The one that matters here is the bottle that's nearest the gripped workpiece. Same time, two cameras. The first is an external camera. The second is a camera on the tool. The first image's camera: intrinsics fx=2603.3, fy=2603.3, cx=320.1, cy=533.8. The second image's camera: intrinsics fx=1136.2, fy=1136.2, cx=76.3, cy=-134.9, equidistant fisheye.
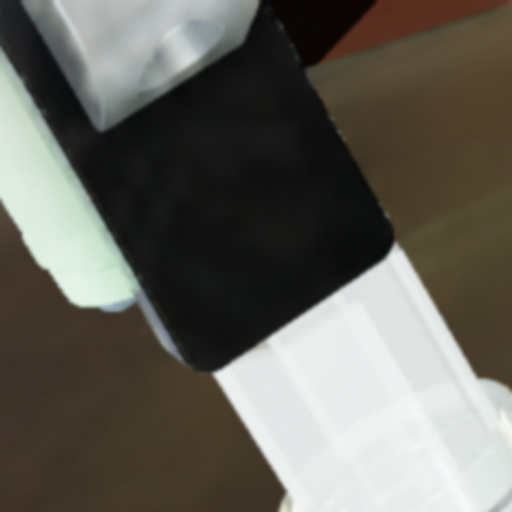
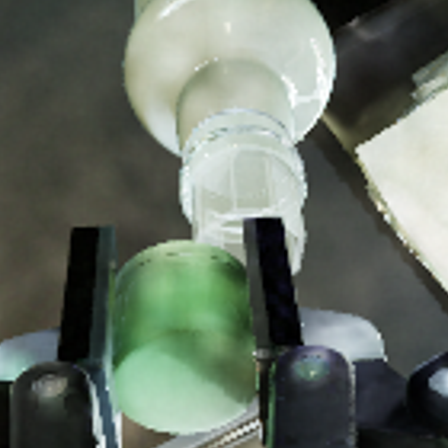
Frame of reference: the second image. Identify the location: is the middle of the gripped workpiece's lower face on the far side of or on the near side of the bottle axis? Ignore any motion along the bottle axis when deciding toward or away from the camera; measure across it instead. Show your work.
The second image: leading end at (182,295), bottle at (249,251)
The first image: leading end at (186,225), bottle at (296,297)
Let g be the gap along the axis, d the offset away from the second image's camera, and s the offset to the right in the second image
s ≈ -12.2 mm
In the second image it looks 6.4 mm out along the axis: 0.63 g + 0.78 d + 0.04 s = 6.4
In the first image it looks 10.6 mm out along the axis: 0.94 g - 0.06 d - 0.32 s = 10.6
Solving: g = 7.3 mm, d = 2.9 mm
=> far side
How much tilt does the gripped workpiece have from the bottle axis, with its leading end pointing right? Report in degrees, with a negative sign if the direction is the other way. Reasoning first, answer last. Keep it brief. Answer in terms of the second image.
Leading end at (182,295)
20 mm back along its center line: (184,373)
If it were straight, that would be at (184,373)
The difference has a component of 0.3 px right
At about 6.21 px/mm, that's 0.3 / 6.21 = 0.0 mm
Its tail end leans asin(0.0 / 20) = 0° that way
=> 0
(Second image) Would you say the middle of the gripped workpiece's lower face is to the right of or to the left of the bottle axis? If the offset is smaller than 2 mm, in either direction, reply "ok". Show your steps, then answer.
Leading end at (182,295), bottle at (249,251)
Gap along the axis ≈ 7.3 mm
Pushed straight on, it lands at (182,269)
Its miss has a component of 67.8 px left
Scale that way ≈ 5.57 px/mm
Offset = 67.8 / 5.57 = 12.2 mm
=> left
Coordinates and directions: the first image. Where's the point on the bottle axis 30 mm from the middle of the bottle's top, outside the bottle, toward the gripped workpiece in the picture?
(117,0)
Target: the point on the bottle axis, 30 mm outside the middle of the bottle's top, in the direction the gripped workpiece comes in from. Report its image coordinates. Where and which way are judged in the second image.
(260,367)
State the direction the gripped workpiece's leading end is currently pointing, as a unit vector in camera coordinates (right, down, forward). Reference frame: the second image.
[0.06, -0.33, 0.94]
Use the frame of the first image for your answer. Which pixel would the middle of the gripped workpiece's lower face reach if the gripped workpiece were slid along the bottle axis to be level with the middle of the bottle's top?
(227,291)
